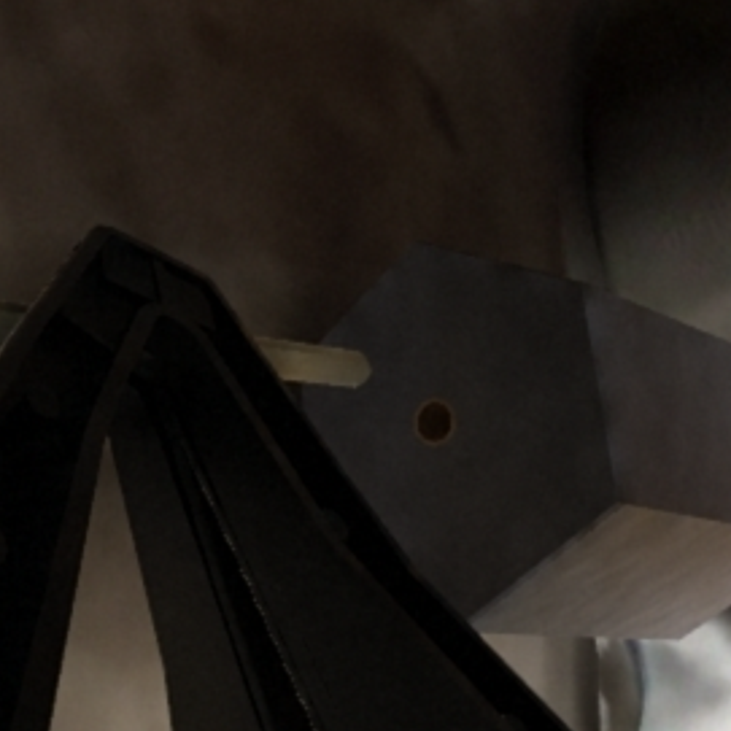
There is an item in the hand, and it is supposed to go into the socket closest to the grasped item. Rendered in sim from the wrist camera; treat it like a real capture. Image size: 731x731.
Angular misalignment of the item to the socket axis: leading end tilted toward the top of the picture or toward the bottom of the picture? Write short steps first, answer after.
Leading end at [371, 371]
10 mm back along its center line: [310, 363]
If it were straight, that would be at [311, 355]
The difference has a component of 7.7 px toward the bottom of the picture
At about 9.5 px/mm, that's 7.7 / 9.5 = 0.8 mm
Its tail end leans asin(0.8 / 10) = 5° that way, so its leading end points toward the top of the picture
Answer: Up
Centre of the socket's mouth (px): [434, 421]
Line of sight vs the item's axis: 39°
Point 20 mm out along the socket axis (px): [320, 396]
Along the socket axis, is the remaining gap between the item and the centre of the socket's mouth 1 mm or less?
No
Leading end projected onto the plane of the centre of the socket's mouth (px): [440, 388]
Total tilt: 5°
